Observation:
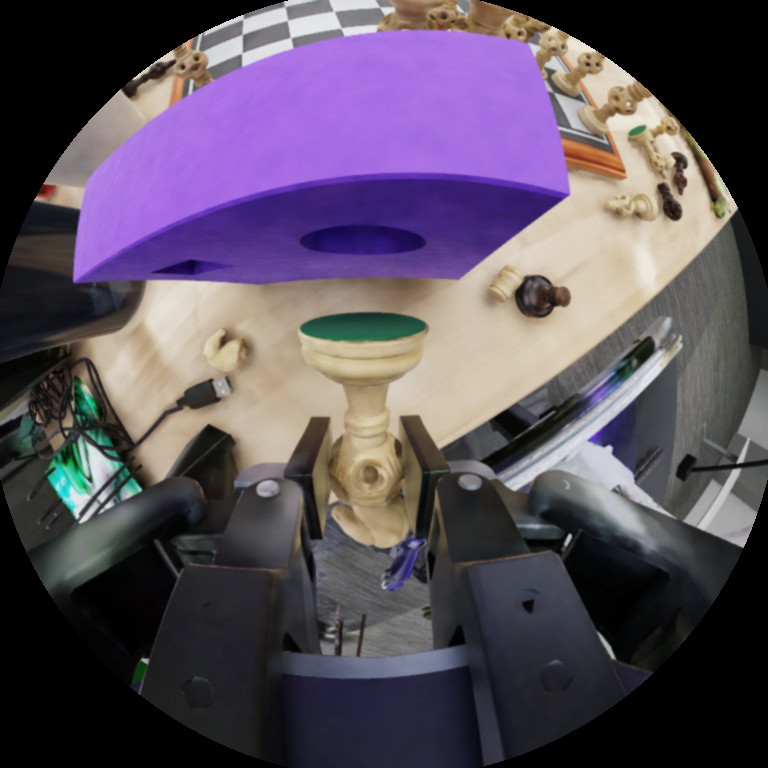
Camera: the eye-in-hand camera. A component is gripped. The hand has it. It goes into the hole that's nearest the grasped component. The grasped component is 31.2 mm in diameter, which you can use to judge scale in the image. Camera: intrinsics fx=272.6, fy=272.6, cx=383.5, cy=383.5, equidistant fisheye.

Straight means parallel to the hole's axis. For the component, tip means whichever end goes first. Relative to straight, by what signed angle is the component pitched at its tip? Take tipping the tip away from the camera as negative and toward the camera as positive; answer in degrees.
+8.6°
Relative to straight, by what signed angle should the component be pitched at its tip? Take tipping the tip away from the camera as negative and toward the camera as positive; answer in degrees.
-8.6°
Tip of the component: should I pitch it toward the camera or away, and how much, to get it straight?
Away, 8.6°
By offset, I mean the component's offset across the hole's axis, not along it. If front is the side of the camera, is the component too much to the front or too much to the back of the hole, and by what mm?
Too much to the front, 4.9 mm.
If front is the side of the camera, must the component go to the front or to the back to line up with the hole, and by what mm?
To the back, 4.9 mm.
